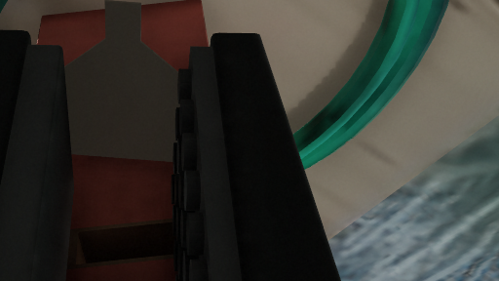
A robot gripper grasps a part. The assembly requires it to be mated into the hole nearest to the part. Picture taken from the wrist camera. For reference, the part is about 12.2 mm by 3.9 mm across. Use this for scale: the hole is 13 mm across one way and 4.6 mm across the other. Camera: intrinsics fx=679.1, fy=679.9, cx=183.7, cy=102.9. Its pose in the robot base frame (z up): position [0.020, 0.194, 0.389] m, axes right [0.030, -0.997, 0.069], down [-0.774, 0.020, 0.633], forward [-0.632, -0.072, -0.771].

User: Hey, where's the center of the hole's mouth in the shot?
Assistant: (133, 241)
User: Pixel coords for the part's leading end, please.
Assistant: (121, 169)
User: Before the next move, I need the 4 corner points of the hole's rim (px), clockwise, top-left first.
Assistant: (78, 232), (188, 220), (191, 252), (75, 264)
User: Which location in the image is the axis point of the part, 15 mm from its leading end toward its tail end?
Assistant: (120, 50)
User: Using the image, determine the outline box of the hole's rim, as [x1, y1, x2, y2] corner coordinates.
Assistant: [75, 220, 191, 264]
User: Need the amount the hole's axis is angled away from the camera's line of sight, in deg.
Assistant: 40°
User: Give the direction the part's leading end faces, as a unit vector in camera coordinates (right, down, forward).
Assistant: [-0.05, 0.76, 0.64]
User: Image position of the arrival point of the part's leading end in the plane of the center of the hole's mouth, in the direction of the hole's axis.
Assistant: (136, 241)
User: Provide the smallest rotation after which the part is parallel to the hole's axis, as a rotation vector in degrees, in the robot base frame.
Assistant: [0, 1, 8]
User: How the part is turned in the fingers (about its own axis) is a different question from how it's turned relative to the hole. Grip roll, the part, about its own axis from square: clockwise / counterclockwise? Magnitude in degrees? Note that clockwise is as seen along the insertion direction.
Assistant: Clockwise, 6°
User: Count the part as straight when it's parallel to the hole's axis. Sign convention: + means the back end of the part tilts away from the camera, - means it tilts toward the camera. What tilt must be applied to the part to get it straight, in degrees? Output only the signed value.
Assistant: +2
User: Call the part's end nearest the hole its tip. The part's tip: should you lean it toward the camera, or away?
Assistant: toward
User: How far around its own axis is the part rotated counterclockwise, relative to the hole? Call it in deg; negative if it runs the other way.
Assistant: -7
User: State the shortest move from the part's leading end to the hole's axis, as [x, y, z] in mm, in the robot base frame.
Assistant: [0.0, 0.3, 0.1]
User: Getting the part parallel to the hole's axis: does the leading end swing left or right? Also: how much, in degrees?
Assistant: Right, 8°
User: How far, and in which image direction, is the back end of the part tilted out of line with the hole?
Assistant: 8° to the right
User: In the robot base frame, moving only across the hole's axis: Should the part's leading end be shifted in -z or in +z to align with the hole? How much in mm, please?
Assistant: +z, 0.1 mm
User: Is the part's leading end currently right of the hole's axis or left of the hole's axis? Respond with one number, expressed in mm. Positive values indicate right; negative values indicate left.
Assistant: +0.3
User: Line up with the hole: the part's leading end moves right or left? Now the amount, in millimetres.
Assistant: Left, 0.3 mm
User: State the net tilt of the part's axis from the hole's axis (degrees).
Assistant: 8°
